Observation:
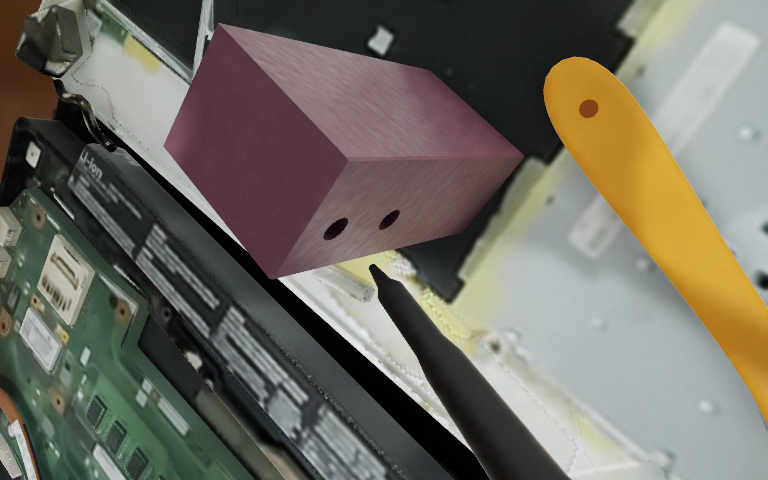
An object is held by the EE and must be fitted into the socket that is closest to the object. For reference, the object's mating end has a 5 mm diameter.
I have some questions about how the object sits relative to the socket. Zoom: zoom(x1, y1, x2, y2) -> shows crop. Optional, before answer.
zoom(280, 150, 540, 410)
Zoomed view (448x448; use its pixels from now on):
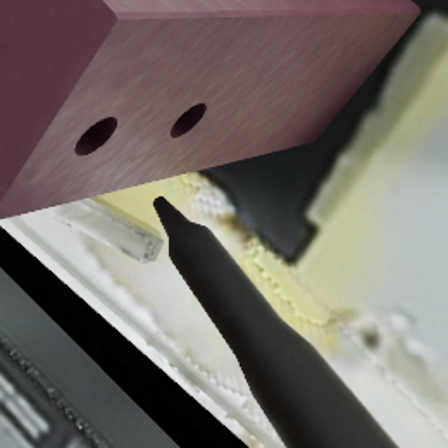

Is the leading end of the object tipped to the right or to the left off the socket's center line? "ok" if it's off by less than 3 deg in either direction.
right

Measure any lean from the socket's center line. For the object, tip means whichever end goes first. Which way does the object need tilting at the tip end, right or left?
Left

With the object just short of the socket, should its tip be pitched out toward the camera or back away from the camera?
Out toward the camera

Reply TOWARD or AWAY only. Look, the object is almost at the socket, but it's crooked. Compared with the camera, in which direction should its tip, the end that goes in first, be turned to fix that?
TOWARD

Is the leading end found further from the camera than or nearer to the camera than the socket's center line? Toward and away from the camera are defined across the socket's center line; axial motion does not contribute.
nearer

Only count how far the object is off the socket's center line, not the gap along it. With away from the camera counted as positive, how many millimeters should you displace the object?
2.6 mm

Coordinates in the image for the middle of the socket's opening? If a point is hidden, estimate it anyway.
(96, 136)

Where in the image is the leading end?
(158, 201)

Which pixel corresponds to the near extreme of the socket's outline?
(88, 128)

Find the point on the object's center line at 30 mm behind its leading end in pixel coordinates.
(322, 424)

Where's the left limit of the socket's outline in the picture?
(75, 154)

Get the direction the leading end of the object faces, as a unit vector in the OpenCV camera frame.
[-0.45, -0.56, 0.70]

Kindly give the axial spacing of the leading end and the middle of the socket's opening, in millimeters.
10.9 mm

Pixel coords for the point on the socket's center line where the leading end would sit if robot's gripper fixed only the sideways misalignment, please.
(161, 210)

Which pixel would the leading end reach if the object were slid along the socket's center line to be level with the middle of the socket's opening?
(92, 126)
